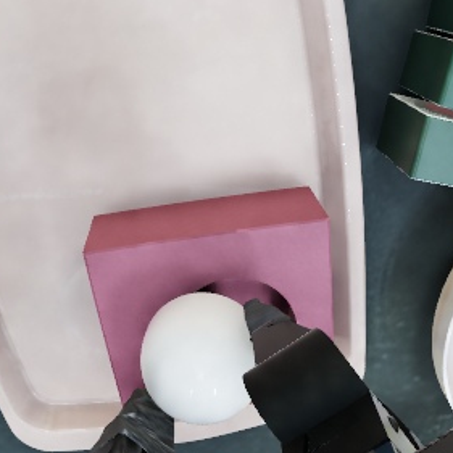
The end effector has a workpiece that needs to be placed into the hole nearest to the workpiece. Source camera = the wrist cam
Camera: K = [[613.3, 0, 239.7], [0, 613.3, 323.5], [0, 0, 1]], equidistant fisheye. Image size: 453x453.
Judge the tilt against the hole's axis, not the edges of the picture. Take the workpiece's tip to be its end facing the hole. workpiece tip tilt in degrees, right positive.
5.9

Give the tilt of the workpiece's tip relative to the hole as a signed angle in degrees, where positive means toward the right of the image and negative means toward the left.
+5.9°

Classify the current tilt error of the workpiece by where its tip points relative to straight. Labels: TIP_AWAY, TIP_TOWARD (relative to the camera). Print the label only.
TIP_AWAY

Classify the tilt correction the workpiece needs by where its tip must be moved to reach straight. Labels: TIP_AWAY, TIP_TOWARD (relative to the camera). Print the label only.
TIP_TOWARD

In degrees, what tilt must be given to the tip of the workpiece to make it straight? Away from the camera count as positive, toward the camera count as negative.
-8.6°

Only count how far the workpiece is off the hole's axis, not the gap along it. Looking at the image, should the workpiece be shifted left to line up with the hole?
No

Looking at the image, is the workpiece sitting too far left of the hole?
Yes
